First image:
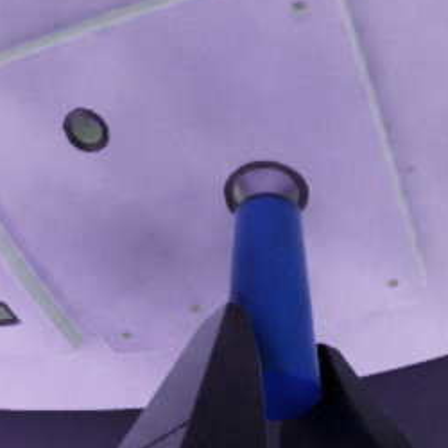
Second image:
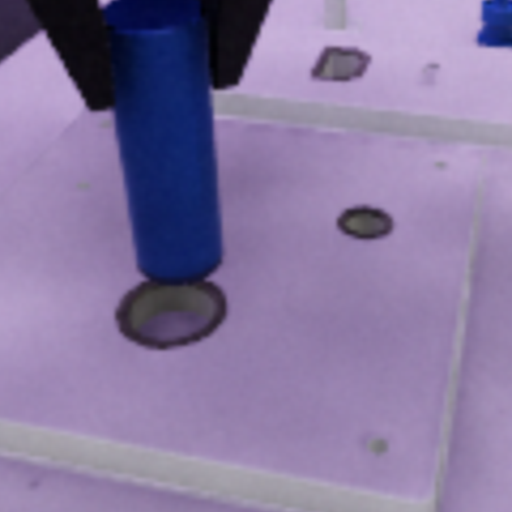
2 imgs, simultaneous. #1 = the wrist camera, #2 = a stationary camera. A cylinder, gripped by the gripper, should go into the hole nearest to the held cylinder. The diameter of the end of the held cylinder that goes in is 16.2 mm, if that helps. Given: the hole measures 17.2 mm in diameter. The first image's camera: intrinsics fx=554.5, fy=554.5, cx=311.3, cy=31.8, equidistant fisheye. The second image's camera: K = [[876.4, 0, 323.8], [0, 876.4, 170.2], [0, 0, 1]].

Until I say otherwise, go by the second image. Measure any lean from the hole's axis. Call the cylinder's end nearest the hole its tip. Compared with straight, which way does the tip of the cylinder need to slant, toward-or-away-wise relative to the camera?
Toward the camera
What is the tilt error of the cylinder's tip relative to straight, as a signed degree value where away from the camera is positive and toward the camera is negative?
+3°
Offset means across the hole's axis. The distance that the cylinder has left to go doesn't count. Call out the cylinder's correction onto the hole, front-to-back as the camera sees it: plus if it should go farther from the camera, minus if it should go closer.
+3.9 mm
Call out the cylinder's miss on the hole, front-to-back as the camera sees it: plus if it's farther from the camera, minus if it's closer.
-3.9 mm
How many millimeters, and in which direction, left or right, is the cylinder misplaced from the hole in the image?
2.7 mm, right
